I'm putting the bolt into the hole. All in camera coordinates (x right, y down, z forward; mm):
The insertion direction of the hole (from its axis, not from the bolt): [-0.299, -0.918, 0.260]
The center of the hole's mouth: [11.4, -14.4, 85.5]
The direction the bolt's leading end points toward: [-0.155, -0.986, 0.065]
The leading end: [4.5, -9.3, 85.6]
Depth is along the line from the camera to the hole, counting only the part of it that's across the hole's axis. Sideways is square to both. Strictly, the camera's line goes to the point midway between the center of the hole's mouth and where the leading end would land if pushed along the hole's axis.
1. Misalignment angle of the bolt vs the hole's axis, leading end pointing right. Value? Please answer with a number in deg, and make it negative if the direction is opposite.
11
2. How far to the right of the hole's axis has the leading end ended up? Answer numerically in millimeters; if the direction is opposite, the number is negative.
-8
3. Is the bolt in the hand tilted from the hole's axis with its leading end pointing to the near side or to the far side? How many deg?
near side, 10 degrees
